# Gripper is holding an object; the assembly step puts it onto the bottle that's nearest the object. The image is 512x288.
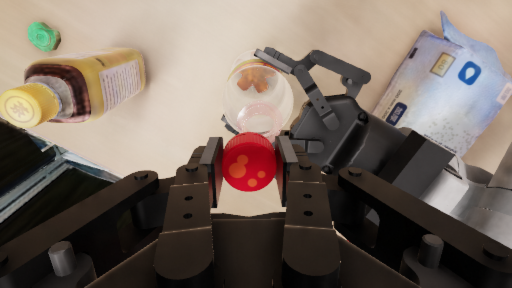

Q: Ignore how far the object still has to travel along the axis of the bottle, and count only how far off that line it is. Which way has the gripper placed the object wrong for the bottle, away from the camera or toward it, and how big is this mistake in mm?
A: Away from the camera, 3 mm.
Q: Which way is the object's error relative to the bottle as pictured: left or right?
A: Left
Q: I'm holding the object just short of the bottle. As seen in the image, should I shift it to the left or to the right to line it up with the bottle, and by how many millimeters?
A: To the right, 8 mm
